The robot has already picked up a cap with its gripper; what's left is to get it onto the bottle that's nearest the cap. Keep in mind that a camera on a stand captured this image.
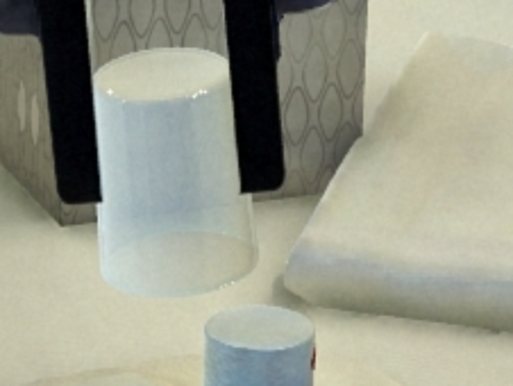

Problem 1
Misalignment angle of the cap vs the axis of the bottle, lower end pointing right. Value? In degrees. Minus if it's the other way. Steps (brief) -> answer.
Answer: Lower end at (179, 262)
30 mm back along its center line: (162, 81)
If it were straight, that would be at (185, 78)
The difference has a component of 22.9 px left
At about 6.69 px/mm, that's 22.9 / 6.69 = 3.4 mm
Its top leans asin(3.4 / 30) = 7° that way, so its lower end points right
=> 7

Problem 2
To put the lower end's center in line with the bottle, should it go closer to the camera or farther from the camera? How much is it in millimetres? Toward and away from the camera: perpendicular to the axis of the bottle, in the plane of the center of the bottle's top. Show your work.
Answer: Lower end at (179, 262), bottle at (259, 325)
Gap along the axis ≈ 10.5 mm
Pushed straight on, it lands at (178, 325)
Its miss has a component of 3.3 px closer to the camera
Scale that way ≈ 2.6 px/mm
Offset = 3.3 / 2.6 = 1.3 mm
=> farther, 1.3 mm

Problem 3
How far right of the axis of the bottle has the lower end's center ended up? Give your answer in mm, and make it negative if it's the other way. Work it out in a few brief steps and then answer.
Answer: Lower end at (179, 262), bottle at (259, 325)
Gap along the axis ≈ 10.5 mm
Pushed straight on, it lands at (178, 325)
Its miss has a component of 81.9 px left
Scale that way ≈ 6.47 px/mm
Offset = 81.9 / 6.47 = 12.7 mm
=> -12.7
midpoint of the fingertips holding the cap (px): (172, 179)
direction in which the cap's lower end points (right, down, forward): [0.10, 0.91, 0.41]
